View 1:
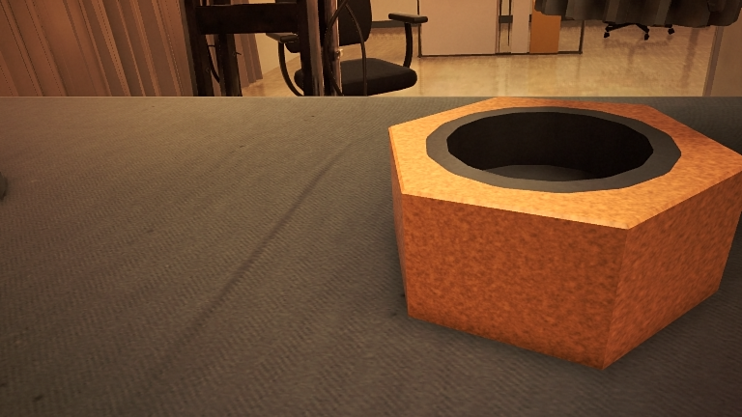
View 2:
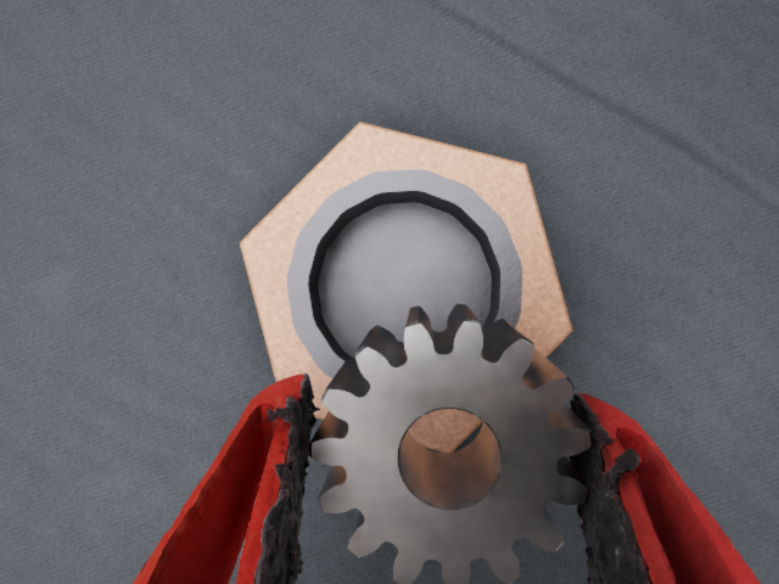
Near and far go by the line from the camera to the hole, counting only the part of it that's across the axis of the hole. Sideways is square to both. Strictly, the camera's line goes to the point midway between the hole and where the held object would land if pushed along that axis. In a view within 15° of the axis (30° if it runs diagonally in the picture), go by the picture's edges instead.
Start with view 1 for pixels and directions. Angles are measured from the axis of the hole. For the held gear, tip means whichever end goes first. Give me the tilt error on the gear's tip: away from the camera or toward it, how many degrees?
Toward the camera, 2°

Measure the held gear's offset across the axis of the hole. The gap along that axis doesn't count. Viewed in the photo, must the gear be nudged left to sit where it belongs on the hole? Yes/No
Yes

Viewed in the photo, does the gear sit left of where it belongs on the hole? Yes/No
No

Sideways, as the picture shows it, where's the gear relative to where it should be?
Too far right

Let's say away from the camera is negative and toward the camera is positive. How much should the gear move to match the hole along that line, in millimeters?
+21.8 mm

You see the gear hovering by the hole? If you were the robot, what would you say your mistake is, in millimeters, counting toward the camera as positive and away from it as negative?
-21.8 mm

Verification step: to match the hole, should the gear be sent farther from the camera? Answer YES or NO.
NO

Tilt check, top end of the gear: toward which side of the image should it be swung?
Left

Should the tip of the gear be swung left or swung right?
It should be swung right.
